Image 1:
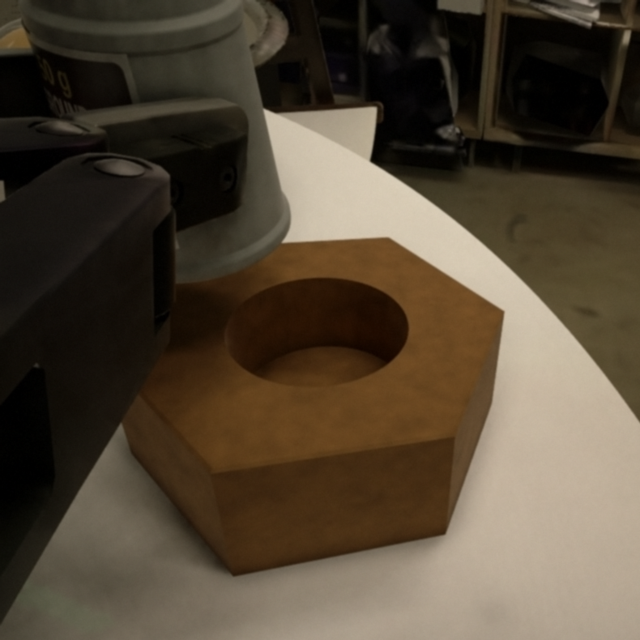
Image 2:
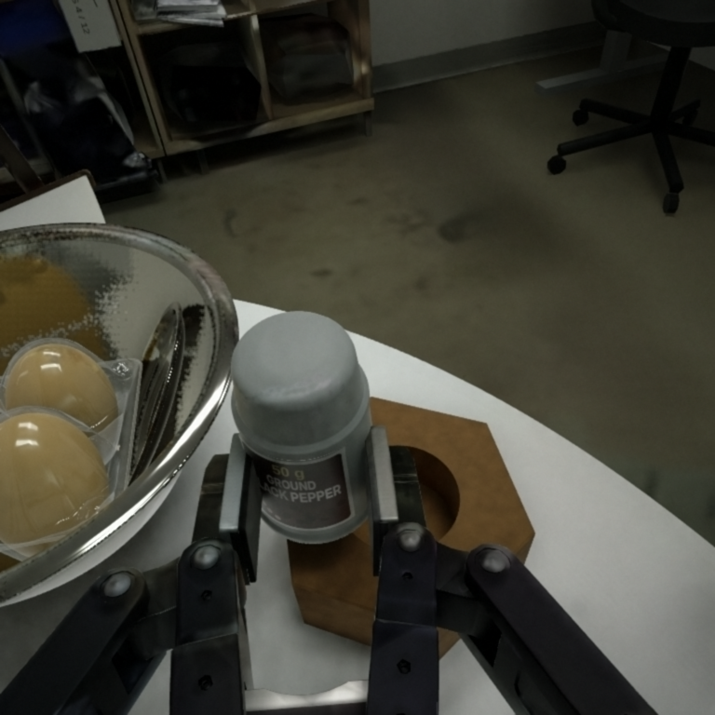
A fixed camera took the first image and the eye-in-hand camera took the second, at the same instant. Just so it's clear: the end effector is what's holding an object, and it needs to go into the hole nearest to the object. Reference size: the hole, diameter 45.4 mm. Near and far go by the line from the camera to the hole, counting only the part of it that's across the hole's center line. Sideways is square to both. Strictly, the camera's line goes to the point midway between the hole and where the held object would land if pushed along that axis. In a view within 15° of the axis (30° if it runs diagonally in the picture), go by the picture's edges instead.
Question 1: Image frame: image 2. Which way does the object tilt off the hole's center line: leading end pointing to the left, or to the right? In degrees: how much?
0.8 degrees left

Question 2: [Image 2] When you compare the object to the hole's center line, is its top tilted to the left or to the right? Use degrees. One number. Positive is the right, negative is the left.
+0.8

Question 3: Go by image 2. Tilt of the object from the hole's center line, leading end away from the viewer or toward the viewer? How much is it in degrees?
4.9 degrees away

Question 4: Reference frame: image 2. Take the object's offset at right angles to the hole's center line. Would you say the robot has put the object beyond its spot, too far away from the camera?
No

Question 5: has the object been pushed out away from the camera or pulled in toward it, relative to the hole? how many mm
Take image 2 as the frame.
pulled in toward the camera, 5.6 mm
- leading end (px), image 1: [194, 227]
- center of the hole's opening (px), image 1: [319, 326]
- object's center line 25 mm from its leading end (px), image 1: [170, 130]
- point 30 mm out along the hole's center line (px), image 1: [312, 224]
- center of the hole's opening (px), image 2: [398, 495]
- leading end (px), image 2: [316, 481]
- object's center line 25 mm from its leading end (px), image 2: [310, 443]
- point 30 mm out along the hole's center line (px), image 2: [399, 449]
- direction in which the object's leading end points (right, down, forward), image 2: [0.03, 0.63, 0.78]
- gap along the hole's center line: 23.6 mm
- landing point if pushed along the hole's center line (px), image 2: [323, 515]
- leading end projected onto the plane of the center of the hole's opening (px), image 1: [209, 306]

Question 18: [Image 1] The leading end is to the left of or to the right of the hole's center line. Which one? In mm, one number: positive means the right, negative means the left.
-25.9

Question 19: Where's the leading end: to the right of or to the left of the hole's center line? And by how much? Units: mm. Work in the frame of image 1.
25.9 mm left

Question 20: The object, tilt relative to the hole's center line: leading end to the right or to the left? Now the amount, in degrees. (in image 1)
2.4 degrees right
